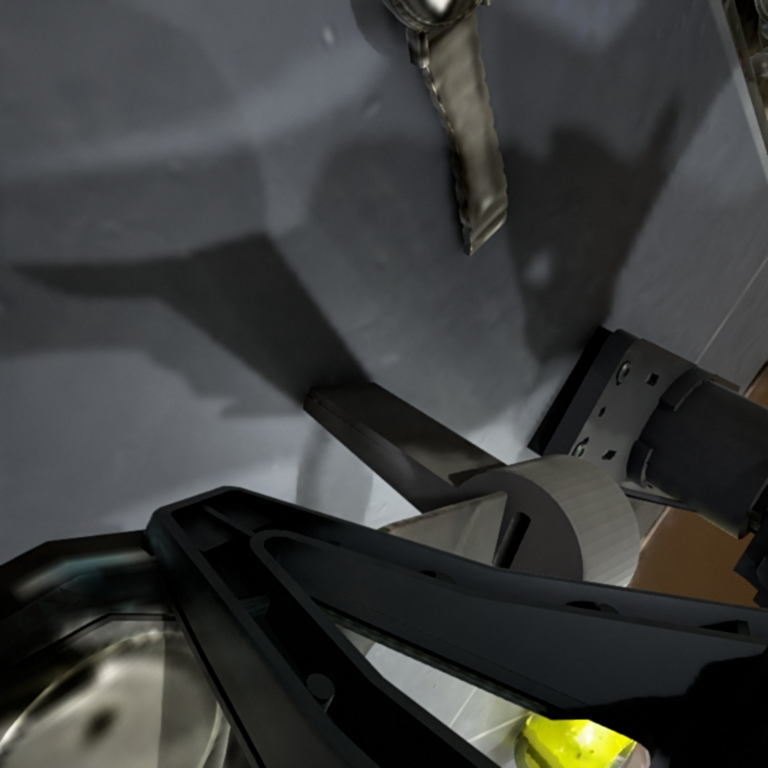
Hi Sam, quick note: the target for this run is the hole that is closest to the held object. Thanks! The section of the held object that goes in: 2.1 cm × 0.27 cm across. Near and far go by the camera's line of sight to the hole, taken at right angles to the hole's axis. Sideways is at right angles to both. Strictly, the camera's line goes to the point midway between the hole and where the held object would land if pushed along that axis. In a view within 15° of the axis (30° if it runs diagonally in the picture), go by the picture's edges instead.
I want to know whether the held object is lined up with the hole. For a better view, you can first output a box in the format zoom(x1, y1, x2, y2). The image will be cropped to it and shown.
zoom(350, 430, 600, 680)
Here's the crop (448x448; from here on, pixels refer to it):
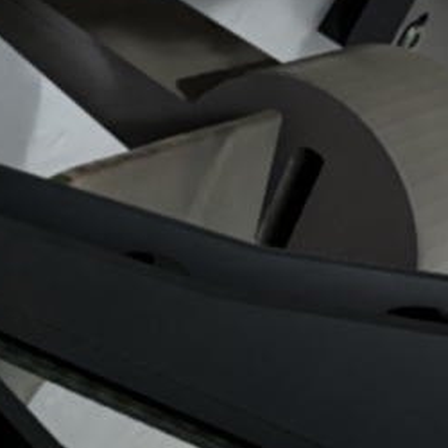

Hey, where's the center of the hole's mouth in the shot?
[278, 224]

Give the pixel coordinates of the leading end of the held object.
[260, 187]

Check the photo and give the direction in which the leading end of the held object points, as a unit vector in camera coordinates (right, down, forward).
[0.63, -0.04, 0.78]

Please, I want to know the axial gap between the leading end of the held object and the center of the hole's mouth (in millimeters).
1.5 mm

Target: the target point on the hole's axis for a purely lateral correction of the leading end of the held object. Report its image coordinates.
[272, 226]

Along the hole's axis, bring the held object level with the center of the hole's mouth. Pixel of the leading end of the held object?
[267, 185]

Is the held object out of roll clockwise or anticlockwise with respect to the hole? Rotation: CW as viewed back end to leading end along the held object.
Anticlockwise

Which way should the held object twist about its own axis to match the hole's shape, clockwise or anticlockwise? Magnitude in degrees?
Clockwise, 13.0°

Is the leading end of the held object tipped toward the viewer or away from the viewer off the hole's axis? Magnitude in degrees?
Away, 3.9°

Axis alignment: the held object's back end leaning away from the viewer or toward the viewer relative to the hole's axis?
Toward

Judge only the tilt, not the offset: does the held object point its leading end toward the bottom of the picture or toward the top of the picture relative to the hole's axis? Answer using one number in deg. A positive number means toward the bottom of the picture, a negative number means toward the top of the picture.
-1.2
